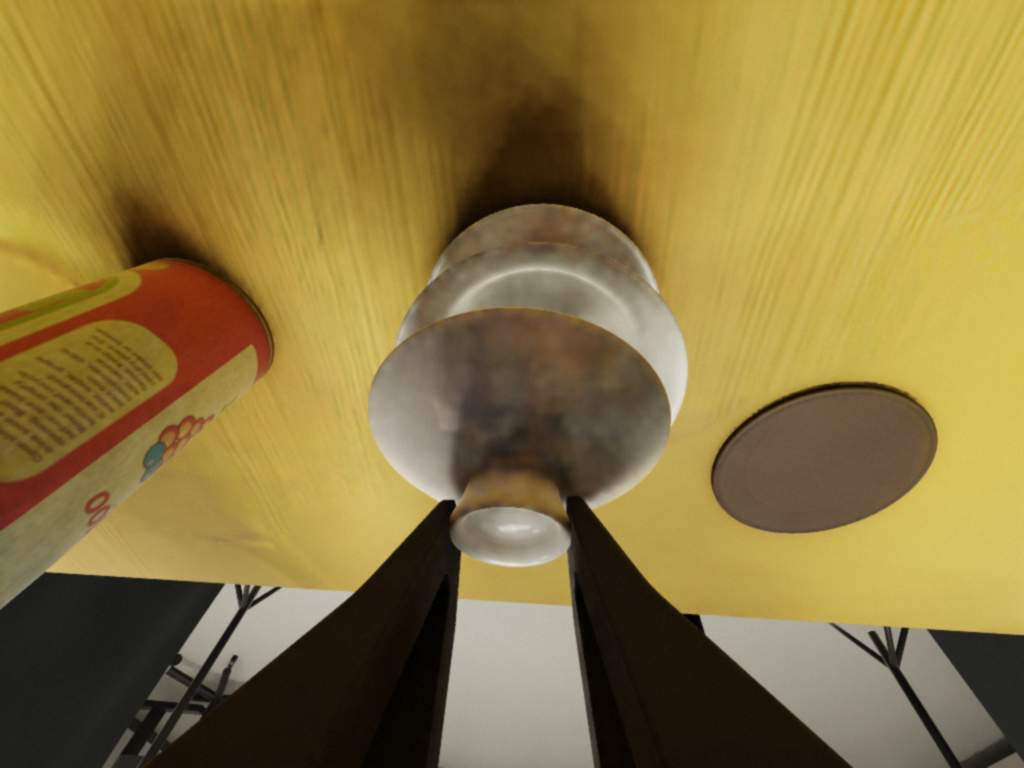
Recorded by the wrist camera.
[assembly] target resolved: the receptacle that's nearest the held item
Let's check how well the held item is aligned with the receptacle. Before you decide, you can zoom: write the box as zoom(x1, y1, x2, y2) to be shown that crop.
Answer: zoom(430, 120, 950, 640)
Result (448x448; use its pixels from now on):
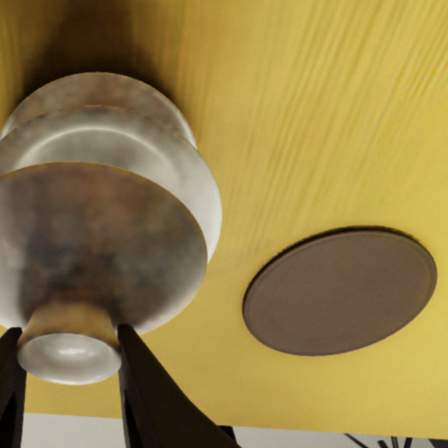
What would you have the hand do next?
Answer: Tilt the held item's back end 8 degrees towards the camera, pivoting on its leading end. Move the held item 4.5 mm right and 1.6 mm away from the camera. Then slide it straight in.
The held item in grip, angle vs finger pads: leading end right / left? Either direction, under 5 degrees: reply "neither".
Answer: neither
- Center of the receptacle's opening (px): (91, 233)
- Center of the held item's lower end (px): (74, 269)
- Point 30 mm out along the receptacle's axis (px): (88, 293)
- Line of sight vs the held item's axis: 48 degrees
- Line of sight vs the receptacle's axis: 34 degrees
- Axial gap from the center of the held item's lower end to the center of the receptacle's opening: 22.3 mm
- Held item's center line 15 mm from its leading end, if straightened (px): (70, 307)
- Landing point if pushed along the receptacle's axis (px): (79, 228)
